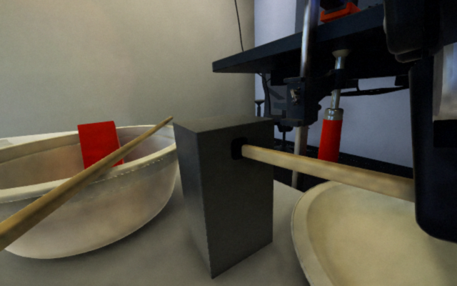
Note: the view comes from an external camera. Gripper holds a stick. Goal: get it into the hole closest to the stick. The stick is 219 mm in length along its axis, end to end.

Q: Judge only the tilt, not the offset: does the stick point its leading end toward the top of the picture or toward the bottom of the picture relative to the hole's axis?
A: Down
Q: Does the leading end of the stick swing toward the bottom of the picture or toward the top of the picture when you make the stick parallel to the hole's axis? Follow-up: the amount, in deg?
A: Up, 7°
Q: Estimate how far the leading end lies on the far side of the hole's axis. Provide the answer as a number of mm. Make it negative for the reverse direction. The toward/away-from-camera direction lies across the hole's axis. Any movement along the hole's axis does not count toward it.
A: -0.4
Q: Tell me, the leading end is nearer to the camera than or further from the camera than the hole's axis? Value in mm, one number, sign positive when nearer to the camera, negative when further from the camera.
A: 0.4
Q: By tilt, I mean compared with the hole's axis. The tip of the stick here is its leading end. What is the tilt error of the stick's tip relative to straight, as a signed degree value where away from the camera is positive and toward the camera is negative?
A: -12°
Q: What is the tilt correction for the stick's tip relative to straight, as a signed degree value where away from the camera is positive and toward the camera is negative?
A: +12°
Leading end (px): (243, 150)
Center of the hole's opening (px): (239, 148)
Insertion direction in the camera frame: [-0.52, -0.21, 0.83]
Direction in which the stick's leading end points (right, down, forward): [-0.71, -0.16, 0.69]
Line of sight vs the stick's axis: 52°
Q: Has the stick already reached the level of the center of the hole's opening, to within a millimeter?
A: No
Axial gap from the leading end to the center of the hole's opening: 3.7 mm
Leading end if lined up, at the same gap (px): (244, 150)
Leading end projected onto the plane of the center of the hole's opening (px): (239, 148)
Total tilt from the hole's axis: 14°
